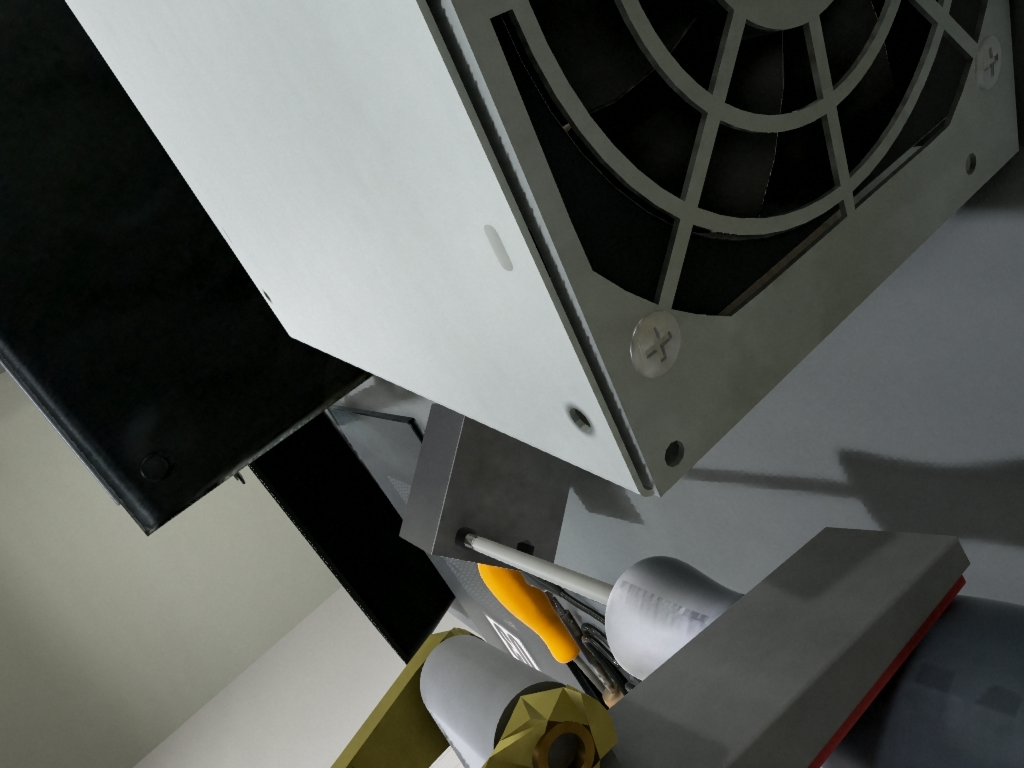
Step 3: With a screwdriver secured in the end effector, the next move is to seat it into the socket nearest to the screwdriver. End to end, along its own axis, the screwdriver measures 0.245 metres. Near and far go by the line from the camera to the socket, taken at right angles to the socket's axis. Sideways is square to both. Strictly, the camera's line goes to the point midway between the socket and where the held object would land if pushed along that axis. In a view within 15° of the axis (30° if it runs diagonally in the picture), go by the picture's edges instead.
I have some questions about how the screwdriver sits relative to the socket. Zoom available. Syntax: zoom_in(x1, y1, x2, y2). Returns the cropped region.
zoom_in(410, 500, 510, 600)
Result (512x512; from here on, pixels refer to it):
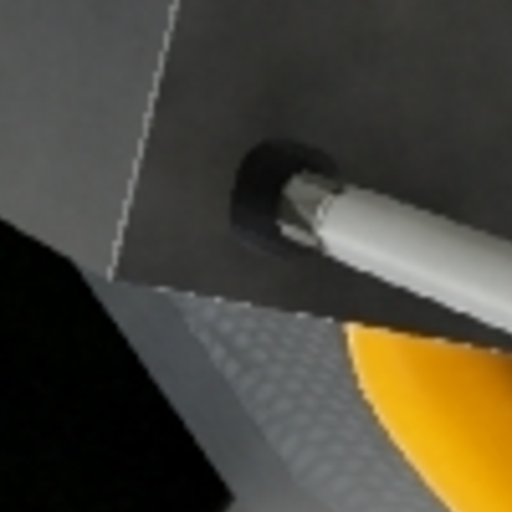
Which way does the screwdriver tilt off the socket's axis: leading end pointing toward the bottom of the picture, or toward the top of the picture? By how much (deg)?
0.9 degrees down
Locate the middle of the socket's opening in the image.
x=285, y=198
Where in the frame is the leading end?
x=290, y=198
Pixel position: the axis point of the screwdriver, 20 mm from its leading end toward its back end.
x=387, y=237
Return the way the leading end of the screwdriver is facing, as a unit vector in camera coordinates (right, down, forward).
[-0.42, 0.06, 0.91]
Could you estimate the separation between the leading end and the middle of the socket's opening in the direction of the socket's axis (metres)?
0.0013
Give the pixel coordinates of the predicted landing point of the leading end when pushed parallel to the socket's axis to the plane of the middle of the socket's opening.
x=284, y=196
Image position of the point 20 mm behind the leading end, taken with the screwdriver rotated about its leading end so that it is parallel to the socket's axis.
x=382, y=239
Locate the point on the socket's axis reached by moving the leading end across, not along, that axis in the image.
x=291, y=201
